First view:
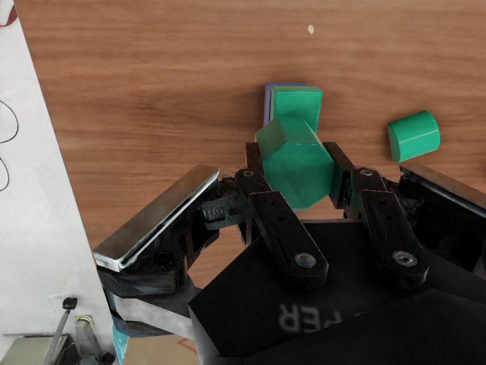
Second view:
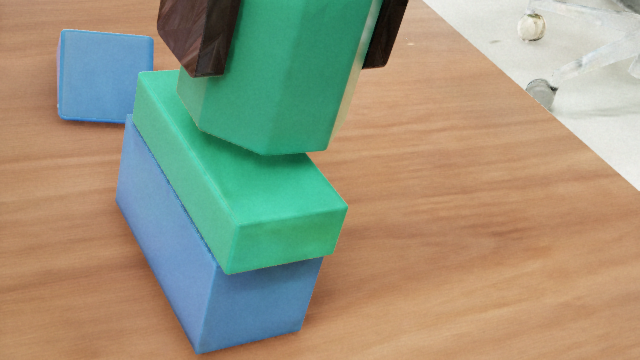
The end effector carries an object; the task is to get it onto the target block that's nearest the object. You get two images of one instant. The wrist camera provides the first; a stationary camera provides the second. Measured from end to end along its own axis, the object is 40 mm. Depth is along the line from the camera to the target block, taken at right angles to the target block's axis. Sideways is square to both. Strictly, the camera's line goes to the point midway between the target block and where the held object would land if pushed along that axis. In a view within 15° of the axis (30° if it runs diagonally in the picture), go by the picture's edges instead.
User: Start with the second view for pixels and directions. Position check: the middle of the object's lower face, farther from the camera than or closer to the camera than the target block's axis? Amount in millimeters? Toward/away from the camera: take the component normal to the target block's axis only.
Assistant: Farther, 5.6 mm

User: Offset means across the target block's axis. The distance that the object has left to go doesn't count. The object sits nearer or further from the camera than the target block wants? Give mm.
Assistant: Further, 5.6 mm.

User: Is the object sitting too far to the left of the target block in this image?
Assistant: No

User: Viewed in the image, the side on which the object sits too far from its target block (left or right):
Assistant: Right
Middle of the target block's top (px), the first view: (293, 139)
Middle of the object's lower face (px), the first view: (284, 147)
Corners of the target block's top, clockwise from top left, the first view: (274, 90), (323, 90), (310, 181), (268, 181)
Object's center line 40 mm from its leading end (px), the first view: (296, 178)
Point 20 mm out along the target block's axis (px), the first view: (300, 152)
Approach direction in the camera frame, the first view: [-0.04, -0.49, 0.87]
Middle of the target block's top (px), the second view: (238, 134)
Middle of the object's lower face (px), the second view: (261, 107)
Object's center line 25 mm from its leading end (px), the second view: (285, 13)
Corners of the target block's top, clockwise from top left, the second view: (136, 70), (238, 64), (351, 206), (237, 225)
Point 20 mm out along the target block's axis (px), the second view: (254, 61)
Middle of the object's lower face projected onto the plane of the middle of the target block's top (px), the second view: (257, 126)
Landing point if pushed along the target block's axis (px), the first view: (283, 143)
